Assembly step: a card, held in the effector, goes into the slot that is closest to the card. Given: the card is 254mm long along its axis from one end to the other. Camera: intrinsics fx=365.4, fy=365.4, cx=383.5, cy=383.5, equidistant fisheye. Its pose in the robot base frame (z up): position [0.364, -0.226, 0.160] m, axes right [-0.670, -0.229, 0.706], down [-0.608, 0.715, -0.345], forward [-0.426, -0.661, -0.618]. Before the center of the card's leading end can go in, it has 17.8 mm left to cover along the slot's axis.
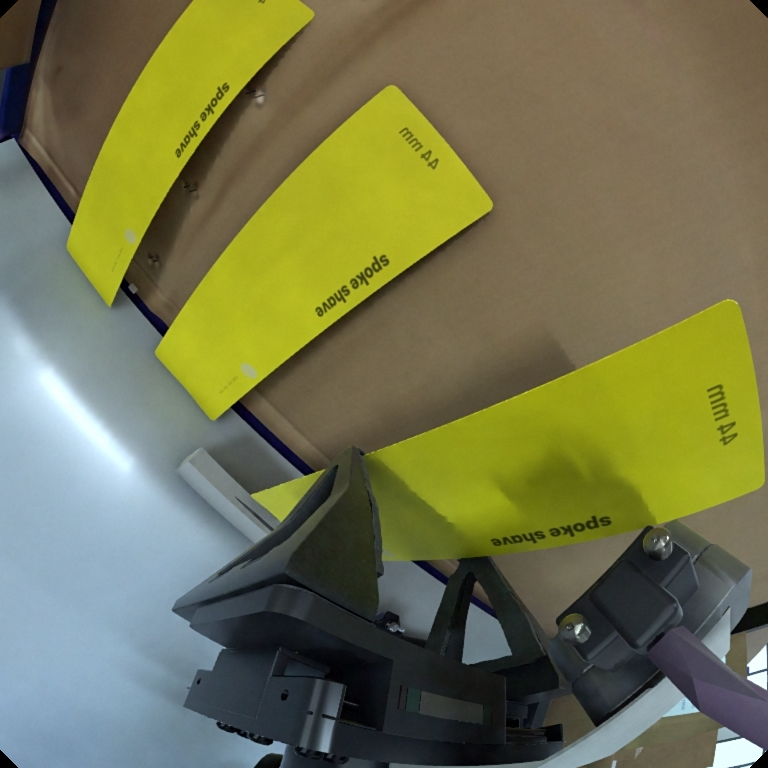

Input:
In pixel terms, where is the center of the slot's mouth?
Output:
x=273, y=530
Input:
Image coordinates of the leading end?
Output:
x=290, y=530
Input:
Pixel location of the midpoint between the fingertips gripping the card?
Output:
x=418, y=512
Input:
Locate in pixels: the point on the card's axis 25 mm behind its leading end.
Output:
x=307, y=528
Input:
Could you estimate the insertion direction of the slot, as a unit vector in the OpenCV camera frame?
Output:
[-0.71, 0.35, 0.62]
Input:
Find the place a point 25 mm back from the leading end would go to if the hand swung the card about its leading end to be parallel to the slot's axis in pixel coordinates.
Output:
x=310, y=528
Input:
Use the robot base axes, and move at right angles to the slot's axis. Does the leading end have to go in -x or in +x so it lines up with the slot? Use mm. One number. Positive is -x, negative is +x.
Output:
-3.7
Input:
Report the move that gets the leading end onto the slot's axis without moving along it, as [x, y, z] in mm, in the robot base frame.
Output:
[3.7, 1.9, 0.0]
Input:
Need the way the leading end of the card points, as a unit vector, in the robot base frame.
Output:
[-0.09, -0.05, -0.99]
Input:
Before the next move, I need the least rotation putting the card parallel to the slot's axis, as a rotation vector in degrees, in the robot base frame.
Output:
[3, -5, 0]
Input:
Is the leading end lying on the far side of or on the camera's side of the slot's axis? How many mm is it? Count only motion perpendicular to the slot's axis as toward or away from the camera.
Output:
4.2 mm to the far side
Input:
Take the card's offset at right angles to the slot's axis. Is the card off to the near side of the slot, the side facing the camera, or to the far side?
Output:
far
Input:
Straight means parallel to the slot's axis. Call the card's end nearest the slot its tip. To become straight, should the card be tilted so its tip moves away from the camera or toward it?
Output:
It should be tilted so its tip moves toward the camera.
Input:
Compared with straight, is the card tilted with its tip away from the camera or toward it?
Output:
It's tilted with its tip away from the camera.
